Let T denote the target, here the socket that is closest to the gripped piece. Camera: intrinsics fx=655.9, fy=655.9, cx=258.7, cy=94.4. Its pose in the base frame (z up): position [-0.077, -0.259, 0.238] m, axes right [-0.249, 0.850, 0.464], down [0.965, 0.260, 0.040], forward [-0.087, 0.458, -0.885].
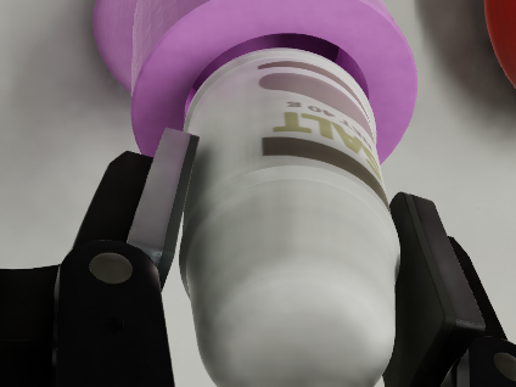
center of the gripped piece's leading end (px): (279, 138)
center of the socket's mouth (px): (277, 113)
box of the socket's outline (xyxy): [185, 33, 368, 182]
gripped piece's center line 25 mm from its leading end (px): (283, 191)
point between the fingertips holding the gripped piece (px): (284, 193)
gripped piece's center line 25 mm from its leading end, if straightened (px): (299, 214)
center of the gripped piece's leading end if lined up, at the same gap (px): (284, 138)
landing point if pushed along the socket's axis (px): (272, 113)
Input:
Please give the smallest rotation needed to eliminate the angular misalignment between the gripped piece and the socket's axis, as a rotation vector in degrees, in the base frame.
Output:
[-10, 9, 9]
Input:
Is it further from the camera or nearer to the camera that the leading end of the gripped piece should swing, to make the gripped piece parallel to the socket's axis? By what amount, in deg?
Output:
nearer, 16°
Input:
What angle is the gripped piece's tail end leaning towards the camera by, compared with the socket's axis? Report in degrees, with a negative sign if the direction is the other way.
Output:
+16
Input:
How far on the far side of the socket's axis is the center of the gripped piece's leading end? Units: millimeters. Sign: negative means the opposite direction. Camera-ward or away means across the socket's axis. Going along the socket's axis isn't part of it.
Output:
-0.4
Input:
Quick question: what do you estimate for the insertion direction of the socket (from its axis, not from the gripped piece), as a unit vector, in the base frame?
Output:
[-0.60, 0.10, -0.80]
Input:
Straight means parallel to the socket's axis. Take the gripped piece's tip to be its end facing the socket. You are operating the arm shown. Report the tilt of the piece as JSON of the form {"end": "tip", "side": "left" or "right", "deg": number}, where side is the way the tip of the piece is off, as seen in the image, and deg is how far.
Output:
{"end": "tip", "side": "right", "deg": 4}
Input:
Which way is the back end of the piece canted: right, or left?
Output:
It's canted left.
